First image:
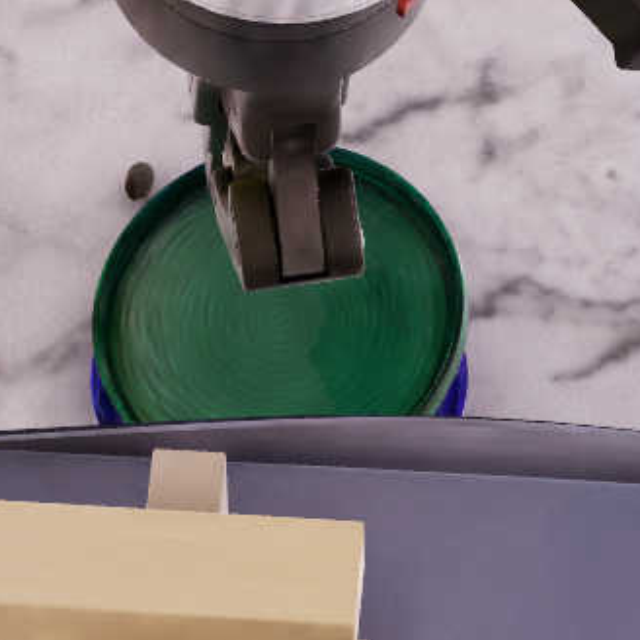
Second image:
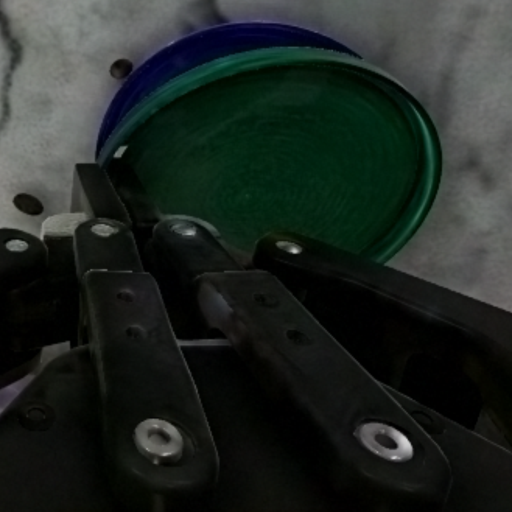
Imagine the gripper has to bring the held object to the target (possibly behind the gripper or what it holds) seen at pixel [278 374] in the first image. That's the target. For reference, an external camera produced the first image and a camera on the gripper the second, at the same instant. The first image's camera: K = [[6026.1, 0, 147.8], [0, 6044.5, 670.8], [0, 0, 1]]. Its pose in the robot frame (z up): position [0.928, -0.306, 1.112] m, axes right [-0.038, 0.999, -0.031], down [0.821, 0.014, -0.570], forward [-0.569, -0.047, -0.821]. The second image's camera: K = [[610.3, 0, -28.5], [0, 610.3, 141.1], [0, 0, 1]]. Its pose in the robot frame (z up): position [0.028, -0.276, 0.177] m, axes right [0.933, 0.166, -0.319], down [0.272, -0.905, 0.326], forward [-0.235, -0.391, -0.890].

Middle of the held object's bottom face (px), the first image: (283,324)
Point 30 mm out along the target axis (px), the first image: (277,295)
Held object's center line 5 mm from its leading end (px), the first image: (278,315)
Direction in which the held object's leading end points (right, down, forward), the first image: [0.25, 0.33, 0.91]
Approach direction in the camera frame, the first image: [0.03, 0.57, 0.82]
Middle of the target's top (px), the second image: (241,169)
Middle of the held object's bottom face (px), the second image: (247,190)
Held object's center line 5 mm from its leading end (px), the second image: (252,202)
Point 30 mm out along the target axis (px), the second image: (249,211)
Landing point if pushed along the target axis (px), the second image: (242,165)
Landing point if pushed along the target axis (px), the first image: (284,374)
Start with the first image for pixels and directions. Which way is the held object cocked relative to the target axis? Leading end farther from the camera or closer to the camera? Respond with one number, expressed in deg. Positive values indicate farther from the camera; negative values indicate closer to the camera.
14
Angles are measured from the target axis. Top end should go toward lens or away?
away
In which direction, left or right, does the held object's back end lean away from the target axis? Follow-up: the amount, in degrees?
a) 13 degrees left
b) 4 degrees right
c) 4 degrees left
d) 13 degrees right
a
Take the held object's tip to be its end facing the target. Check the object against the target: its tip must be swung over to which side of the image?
Left
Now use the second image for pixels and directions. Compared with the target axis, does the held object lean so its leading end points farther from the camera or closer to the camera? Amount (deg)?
18 degrees closer
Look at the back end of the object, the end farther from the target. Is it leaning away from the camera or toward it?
Away
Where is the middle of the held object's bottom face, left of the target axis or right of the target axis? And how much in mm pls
0.5 mm right
